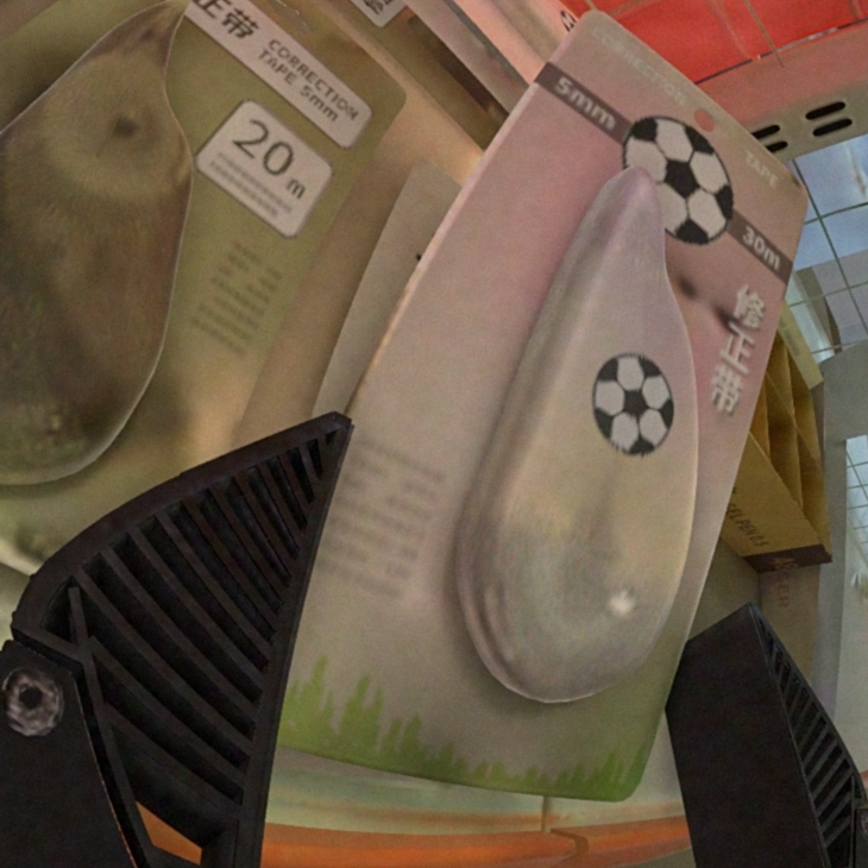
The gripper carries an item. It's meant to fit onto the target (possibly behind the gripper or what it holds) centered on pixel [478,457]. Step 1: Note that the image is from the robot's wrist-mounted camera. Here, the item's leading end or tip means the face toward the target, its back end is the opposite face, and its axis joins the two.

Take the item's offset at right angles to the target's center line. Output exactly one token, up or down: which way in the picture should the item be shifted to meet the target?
down
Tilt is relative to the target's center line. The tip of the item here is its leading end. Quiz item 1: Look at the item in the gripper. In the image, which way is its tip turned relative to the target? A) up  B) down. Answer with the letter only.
A
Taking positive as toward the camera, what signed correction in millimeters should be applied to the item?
-11.8 mm
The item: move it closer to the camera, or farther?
Farther
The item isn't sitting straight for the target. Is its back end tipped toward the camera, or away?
Toward
